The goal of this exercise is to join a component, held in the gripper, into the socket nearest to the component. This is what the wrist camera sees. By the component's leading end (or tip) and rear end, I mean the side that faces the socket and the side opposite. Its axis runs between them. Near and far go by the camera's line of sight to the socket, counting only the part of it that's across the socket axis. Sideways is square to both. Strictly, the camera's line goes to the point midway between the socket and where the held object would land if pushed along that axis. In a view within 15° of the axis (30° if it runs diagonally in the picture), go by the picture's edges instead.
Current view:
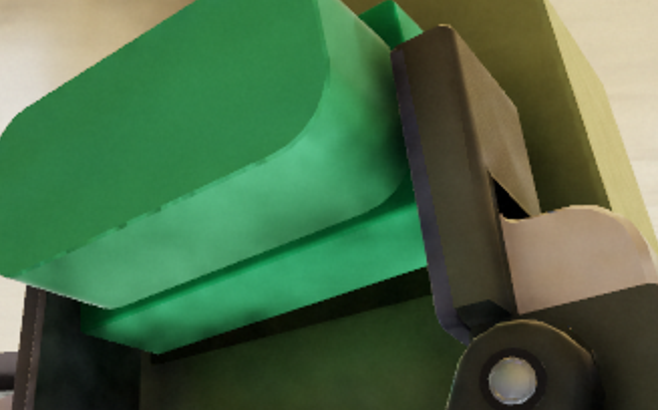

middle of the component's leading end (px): (291, 215)
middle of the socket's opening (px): (291, 234)
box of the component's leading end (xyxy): [146, 55, 505, 355]
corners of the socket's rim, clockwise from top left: (147, 205), (454, 81), (501, 276), (150, 366)
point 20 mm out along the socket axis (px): (220, 195)
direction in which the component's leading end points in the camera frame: [0.65, 0.34, 0.68]
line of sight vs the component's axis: 39°

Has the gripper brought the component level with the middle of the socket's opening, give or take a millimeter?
no
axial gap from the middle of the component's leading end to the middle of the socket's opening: 4 mm
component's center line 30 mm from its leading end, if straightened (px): (175, 148)
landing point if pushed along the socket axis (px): (306, 224)

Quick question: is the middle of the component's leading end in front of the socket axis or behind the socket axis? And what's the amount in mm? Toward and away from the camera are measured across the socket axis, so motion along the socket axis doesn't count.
in front, 2 mm

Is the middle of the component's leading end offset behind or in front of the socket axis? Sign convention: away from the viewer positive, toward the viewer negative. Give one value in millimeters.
-2

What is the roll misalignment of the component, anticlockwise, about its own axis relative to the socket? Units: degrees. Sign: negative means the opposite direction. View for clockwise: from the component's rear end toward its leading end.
2

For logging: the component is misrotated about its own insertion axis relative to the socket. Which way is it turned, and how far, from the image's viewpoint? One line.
counterclockwise 2 degrees

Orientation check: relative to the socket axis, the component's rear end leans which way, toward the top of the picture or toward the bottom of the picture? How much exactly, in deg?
down, 1°
